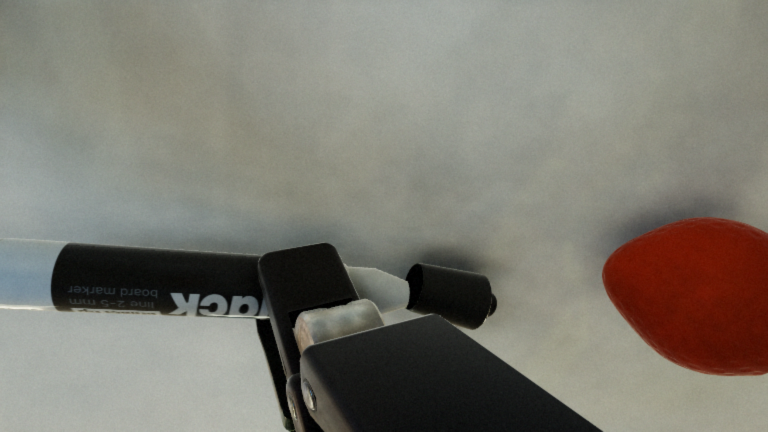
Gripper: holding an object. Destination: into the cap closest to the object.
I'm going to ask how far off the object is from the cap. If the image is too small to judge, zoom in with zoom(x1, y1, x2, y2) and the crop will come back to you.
zoom(340, 230, 480, 370)
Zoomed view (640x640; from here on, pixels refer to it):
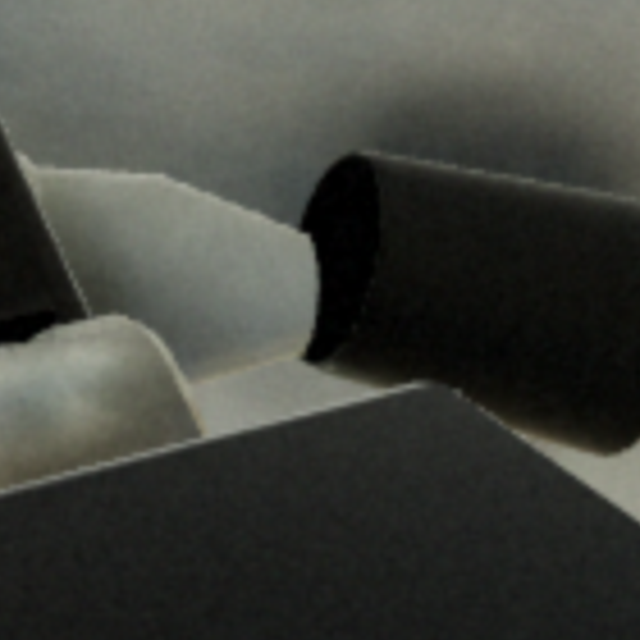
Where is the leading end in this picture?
[300, 293]
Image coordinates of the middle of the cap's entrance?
[332, 258]
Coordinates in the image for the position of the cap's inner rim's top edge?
[355, 155]
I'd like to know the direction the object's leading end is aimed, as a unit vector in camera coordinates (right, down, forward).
[0.97, 0.09, 0.22]
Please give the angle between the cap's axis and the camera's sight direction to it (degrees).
67
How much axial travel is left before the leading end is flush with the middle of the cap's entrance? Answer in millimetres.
4 mm
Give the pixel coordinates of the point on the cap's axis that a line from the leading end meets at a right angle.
[277, 244]
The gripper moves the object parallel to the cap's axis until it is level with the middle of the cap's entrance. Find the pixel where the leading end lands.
[358, 307]
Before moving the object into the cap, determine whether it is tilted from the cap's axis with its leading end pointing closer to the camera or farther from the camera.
Closer
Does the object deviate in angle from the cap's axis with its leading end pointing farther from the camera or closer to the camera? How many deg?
6 deg closer
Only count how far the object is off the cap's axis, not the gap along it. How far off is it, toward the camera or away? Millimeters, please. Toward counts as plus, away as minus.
+6 mm
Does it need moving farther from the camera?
Yes.
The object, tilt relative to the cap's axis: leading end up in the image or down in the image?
Up
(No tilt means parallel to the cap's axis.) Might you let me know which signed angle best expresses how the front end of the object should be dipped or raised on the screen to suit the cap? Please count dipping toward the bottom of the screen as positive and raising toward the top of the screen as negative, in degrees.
+10°
